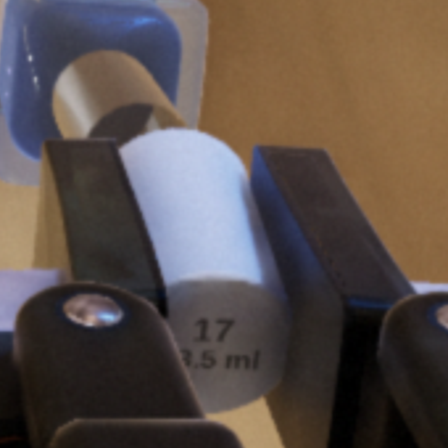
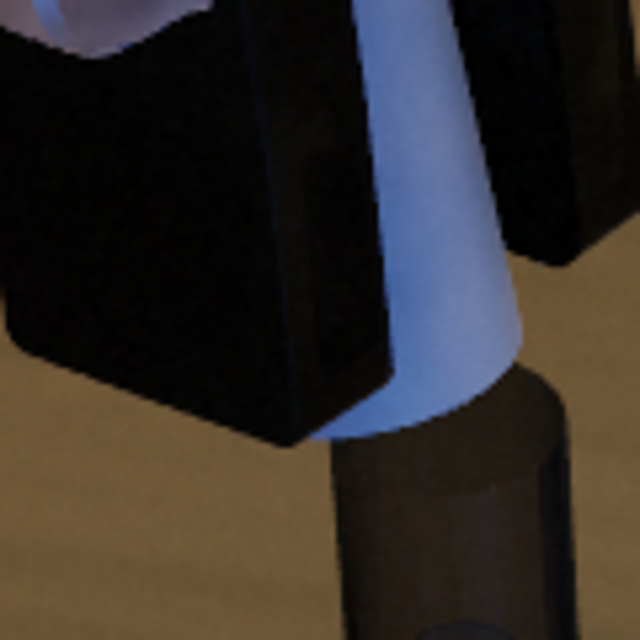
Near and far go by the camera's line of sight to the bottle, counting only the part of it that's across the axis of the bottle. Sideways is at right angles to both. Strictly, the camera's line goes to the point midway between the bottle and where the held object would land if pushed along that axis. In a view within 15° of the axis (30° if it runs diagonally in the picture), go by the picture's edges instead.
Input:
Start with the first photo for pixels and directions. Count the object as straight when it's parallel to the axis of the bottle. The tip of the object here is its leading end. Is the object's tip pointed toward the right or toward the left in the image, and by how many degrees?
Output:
Toward the right, 9°
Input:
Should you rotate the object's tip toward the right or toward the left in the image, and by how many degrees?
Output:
Toward the left, 9°
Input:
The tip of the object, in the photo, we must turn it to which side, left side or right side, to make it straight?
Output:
left
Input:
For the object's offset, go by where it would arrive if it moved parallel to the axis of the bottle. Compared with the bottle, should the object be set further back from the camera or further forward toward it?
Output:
Further forward
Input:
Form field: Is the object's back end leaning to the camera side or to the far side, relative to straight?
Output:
The back end leans 9° to the far side.
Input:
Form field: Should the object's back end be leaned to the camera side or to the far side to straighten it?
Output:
The back end should be leaned 9° to the camera side.
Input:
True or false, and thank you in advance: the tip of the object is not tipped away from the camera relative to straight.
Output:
True
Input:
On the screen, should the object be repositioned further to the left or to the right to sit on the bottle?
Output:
It should be repositioned further to the left.
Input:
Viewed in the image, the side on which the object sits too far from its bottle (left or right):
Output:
Right
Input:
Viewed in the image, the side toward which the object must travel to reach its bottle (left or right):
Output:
Left
